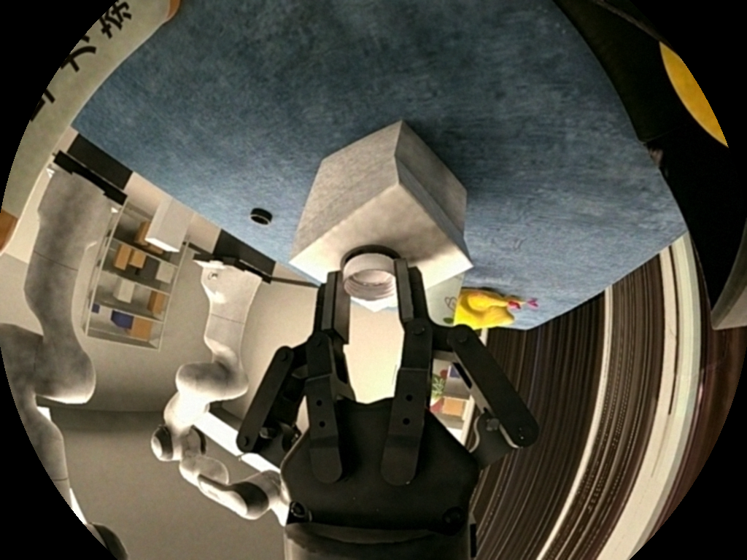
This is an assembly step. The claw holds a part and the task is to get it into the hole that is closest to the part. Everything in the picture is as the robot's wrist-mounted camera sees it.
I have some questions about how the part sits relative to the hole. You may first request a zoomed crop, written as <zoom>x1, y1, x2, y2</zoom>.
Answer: <zoom>320, 210, 420, 310</zoom>
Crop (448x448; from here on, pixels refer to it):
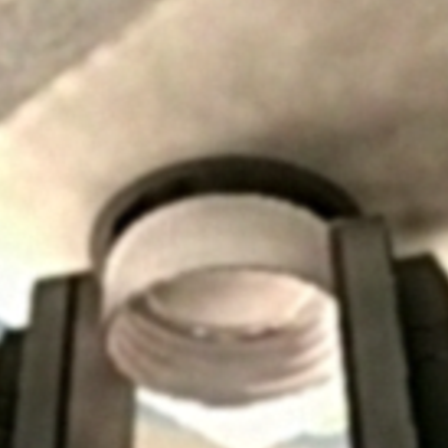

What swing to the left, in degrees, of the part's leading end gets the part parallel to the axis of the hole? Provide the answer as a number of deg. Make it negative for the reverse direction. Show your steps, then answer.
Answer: Leading end at x=228, y=271
10 mm back along its center line: x=230, y=334
If it were straight, that would be at x=229, y=333
The difference has a component of 0.4 px to the right
At about 7.95 px/mm, that's 0.4 / 7.95 = 0.1 mm
Its tail end leans asin(0.1 / 10) = 1° that way, so its leading end points to the left
=> -1

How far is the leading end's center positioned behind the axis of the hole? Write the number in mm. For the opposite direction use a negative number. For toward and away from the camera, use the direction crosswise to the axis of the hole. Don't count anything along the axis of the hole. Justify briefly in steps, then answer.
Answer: Leading end at x=228, y=271, hole at x=230, y=254
Gap along the axis ≈ 4.0 mm
Pushed straight in, it lands at x=228, y=247
Its miss has a component of 7.3 px toward the viewer
Scale that way ≈ 4.79 px/mm
Offset = 7.3 / 4.79 = 1.5 mm
=> -1.5
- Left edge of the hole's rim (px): x=107, y=257
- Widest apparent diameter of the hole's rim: 245 px
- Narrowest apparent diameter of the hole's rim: 156 px
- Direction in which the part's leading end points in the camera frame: [-0.02, -0.82, 0.58]
